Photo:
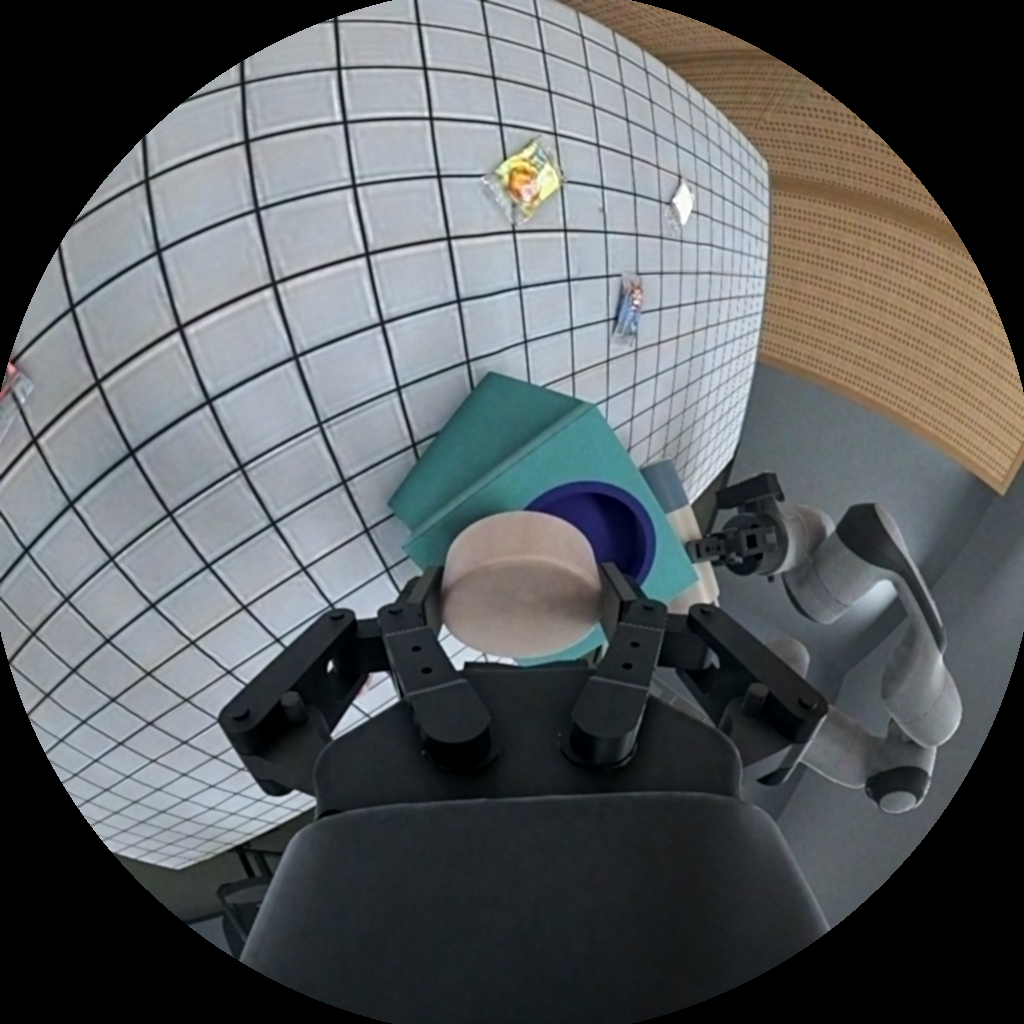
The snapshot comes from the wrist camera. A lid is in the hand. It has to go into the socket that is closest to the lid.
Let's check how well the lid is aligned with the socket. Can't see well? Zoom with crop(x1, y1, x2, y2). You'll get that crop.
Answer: crop(310, 420, 690, 800)
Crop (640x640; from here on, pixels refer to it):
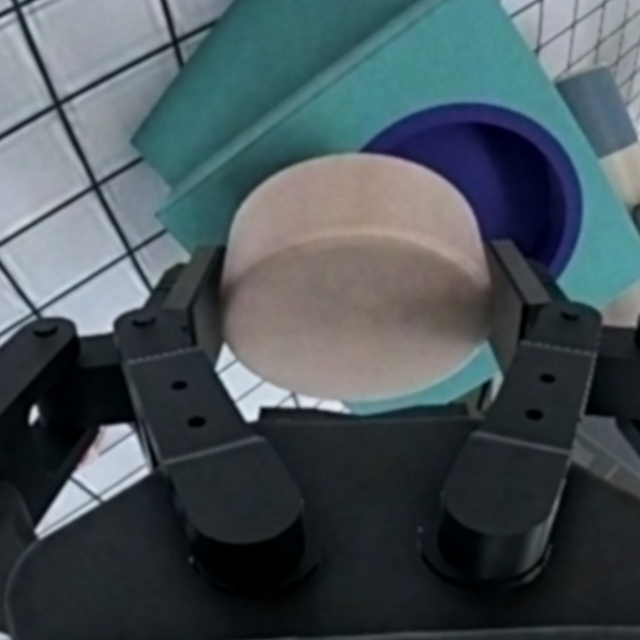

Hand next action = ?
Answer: Swing the lid's tail end 4° right and 15° towards the camera, pivoting on its leading end. Shift the lid 29.4 mm right and 12.9 mm away from the camera. Then guide it straight in.

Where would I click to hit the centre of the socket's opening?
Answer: (459,230)

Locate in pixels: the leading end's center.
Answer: (354,253)

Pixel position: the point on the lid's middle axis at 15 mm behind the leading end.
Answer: (355,297)

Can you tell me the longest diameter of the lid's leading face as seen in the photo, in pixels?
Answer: 249

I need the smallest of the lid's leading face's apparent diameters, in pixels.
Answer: 175

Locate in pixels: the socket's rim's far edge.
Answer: (476,319)

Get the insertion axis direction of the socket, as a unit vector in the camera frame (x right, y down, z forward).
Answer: [-0.01, -0.35, 0.94]

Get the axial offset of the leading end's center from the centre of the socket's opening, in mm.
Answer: 21.0

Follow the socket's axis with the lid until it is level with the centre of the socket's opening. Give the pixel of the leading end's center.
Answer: (352,216)

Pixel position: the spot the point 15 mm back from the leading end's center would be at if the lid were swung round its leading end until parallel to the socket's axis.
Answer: (356,284)
